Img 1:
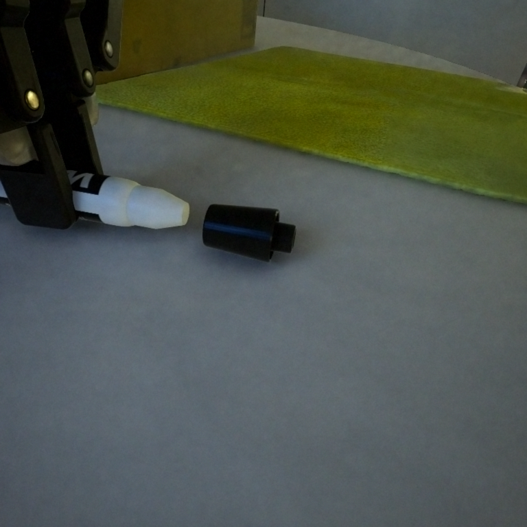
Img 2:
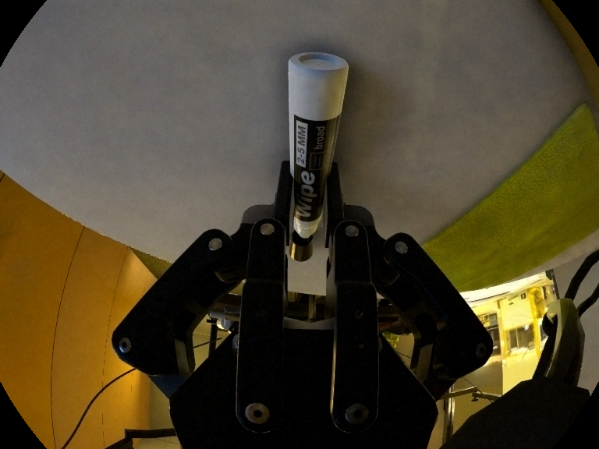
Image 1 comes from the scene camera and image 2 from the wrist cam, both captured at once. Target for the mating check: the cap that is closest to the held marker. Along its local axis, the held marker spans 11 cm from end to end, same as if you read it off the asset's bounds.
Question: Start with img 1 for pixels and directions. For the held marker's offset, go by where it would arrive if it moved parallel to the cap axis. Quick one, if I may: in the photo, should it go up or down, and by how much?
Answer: Down, 2.5 mm

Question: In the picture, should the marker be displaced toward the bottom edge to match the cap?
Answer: Yes

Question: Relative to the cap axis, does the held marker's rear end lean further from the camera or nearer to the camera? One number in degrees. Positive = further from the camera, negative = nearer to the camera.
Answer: -1

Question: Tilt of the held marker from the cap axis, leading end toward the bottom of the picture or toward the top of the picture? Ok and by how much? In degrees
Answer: Down, 1°
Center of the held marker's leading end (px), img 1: x=185, y=214
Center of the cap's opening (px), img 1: x=209, y=225
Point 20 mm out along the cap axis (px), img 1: x=156, y=216
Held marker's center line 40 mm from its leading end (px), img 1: x=80, y=194
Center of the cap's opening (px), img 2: x=302, y=236
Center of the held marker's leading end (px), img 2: x=304, y=232
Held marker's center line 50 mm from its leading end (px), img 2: x=309, y=183
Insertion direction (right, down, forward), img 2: [-0.03, 0.52, 0.86]
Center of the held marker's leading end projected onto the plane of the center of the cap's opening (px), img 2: x=304, y=239
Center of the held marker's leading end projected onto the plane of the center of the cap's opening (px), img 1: x=211, y=218

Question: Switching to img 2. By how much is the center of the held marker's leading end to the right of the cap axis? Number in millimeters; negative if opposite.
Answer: +1.6

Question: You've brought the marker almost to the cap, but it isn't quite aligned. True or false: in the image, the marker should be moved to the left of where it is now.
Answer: True
